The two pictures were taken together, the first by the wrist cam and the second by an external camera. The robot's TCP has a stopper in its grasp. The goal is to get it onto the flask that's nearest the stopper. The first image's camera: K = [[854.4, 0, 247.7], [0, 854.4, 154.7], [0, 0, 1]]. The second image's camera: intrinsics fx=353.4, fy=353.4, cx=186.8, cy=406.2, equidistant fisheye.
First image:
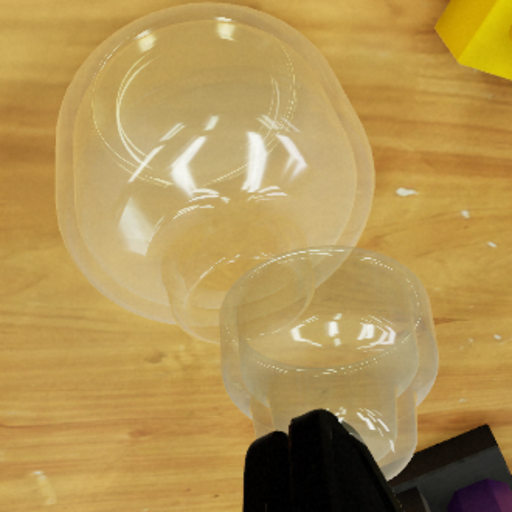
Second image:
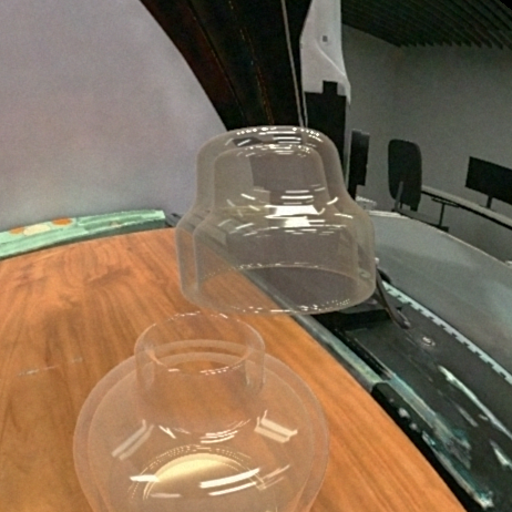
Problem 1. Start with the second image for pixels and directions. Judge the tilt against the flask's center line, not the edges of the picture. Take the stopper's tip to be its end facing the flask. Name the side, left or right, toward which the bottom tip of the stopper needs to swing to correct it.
left
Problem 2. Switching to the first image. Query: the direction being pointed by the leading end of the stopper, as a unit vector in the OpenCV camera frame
[-0.01, -0.66, 0.75]
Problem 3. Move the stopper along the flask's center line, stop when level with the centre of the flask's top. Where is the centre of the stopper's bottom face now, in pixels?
x=303, y=254
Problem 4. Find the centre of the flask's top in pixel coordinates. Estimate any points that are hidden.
x=245, y=302
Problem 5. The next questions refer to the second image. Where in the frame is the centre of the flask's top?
x=199, y=338
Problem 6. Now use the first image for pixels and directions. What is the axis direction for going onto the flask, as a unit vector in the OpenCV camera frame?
[-0.20, -0.63, 0.75]
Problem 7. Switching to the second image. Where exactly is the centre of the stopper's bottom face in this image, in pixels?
x=278, y=284
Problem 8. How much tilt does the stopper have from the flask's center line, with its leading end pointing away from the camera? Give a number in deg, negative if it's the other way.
-8
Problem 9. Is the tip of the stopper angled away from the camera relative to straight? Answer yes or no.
no
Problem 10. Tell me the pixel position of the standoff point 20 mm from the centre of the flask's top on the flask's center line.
x=197, y=255
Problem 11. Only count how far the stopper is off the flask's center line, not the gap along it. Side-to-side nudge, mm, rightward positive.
-16.6 mm
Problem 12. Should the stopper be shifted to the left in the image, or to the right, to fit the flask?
It should be shifted to the left.
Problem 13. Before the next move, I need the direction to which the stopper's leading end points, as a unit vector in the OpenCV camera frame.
[0.14, 0.82, 0.55]
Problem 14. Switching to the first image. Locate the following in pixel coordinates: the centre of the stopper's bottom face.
x=323, y=313
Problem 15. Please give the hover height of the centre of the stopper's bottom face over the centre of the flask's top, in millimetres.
15.4 mm
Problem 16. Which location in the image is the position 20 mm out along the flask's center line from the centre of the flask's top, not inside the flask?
x=266, y=382
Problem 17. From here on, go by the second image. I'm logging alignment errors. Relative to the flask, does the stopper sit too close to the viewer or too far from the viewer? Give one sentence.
It sits too close to the viewer.
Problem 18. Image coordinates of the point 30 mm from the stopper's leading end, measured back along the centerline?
x=263, y=136
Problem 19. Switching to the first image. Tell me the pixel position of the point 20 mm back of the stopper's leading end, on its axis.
x=333, y=408
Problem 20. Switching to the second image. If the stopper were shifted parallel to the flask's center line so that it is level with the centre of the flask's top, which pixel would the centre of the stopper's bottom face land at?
x=271, y=348
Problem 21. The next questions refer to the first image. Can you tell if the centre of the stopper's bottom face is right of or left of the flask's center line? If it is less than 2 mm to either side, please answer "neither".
right
